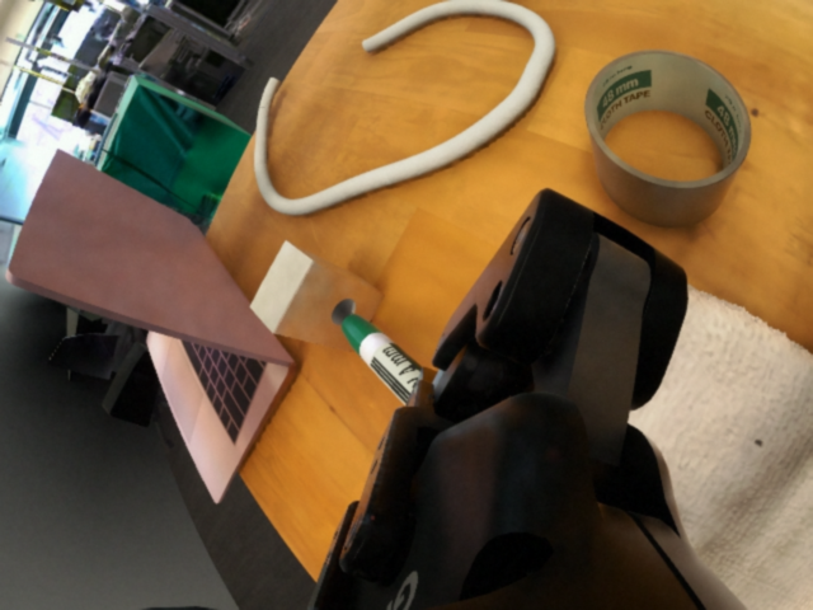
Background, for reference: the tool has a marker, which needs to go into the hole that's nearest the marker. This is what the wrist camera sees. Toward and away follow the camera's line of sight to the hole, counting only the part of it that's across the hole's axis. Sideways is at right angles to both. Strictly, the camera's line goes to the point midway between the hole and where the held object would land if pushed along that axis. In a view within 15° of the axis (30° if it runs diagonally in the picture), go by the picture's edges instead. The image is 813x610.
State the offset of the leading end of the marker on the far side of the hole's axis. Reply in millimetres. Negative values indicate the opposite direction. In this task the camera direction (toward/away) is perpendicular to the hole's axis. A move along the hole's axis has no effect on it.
-1.9
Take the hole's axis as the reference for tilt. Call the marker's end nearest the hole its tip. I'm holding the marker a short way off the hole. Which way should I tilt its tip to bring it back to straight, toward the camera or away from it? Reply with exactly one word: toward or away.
toward
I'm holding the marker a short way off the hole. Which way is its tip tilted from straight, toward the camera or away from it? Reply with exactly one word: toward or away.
away
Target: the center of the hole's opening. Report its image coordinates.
(343, 312)
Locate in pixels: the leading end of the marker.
(351, 324)
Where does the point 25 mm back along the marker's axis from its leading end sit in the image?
(367, 341)
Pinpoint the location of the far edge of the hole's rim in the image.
(351, 318)
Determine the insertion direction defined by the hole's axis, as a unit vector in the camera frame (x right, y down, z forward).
[-0.69, -0.47, 0.55]
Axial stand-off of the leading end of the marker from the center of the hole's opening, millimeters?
12.0 mm
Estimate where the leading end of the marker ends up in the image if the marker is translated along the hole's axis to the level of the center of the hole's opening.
(339, 314)
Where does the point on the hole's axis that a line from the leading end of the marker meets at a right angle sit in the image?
(355, 321)
